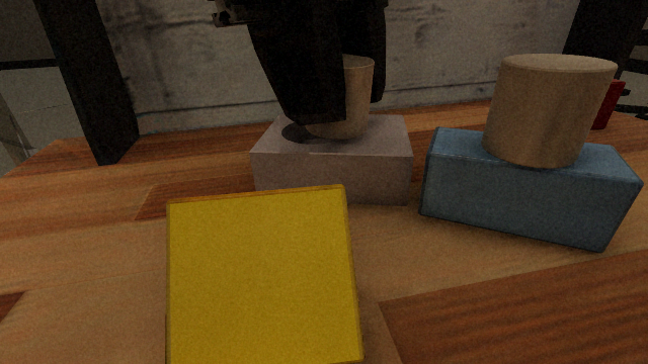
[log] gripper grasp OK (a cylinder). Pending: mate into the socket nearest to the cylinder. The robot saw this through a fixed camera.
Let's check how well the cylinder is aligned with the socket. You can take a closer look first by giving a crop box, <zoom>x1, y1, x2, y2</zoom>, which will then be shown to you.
<zoom>220, 20, 420, 220</zoom>
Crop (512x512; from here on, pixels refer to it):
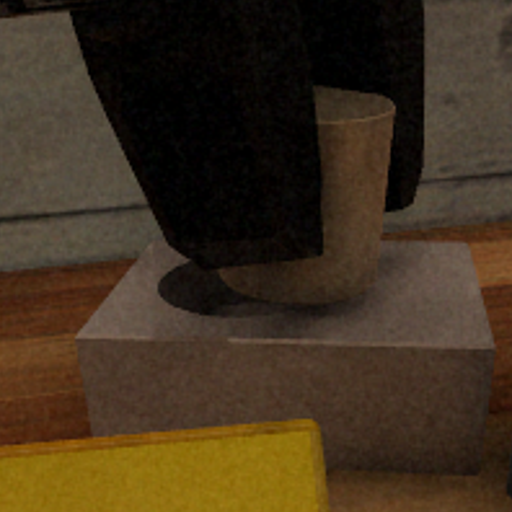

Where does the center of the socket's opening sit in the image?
(246, 281)

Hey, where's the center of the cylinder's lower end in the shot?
(297, 272)

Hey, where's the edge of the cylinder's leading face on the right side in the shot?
(375, 273)

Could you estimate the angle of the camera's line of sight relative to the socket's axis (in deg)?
68.7

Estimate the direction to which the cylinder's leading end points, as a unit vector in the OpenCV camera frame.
[-0.02, 0.84, 0.55]

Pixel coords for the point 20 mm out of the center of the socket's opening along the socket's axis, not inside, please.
(240, 170)

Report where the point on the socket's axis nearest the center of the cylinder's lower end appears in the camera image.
(245, 269)

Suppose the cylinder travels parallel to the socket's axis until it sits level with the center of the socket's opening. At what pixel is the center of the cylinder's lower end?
(297, 284)

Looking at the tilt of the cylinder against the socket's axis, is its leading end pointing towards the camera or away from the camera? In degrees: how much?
2.2 deg away

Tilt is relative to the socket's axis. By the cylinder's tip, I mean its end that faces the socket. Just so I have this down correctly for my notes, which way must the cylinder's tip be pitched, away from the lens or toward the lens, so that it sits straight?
Toward

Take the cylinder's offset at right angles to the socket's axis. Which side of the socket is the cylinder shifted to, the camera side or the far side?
The camera side, 2.5 mm.

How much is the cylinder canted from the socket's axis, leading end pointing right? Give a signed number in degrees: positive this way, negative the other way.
-3.4

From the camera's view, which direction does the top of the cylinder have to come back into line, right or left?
Left
